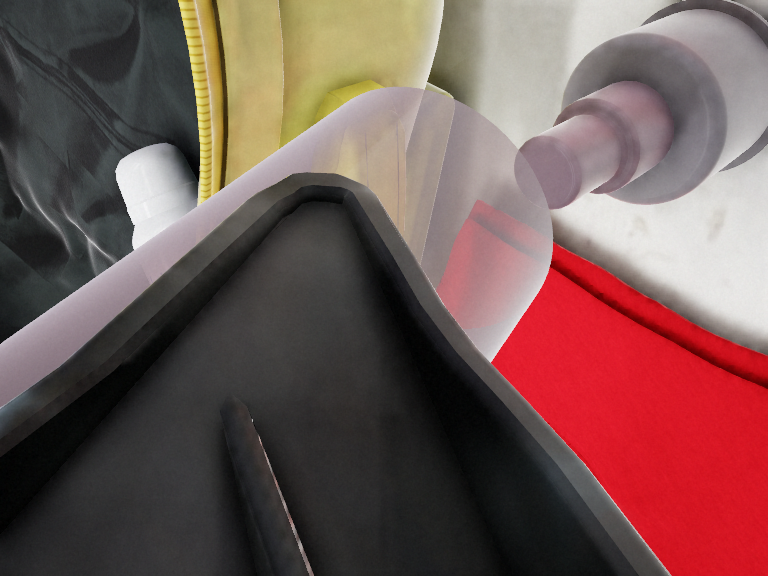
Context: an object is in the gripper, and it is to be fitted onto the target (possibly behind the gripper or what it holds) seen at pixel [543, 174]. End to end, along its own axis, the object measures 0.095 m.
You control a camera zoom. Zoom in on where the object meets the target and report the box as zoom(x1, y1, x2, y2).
zoom(170, 0, 610, 440)
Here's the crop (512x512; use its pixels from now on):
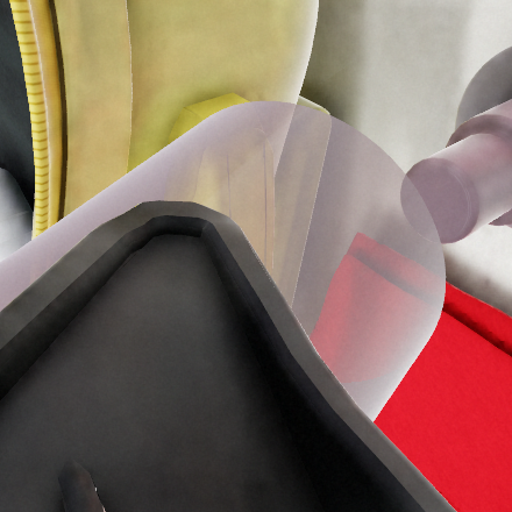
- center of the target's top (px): [435, 203]
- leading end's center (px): [294, 253]
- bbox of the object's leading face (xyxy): [164, 100, 445, 382]
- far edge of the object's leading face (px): [202, 307]
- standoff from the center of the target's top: 31.6 mm
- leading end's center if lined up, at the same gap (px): [326, 264]
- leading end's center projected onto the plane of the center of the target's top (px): [405, 195]
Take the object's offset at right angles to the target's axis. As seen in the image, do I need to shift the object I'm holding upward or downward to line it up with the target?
downward
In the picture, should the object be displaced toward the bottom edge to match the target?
Yes
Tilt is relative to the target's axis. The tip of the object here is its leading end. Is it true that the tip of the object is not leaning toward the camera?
Yes
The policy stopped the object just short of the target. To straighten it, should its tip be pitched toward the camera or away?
Its tip should be pitched toward the camera.
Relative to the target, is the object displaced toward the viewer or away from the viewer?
Away from the viewer
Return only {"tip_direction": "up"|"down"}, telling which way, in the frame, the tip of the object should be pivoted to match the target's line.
{"tip_direction": "down"}
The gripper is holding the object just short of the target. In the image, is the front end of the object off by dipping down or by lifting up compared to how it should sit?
up
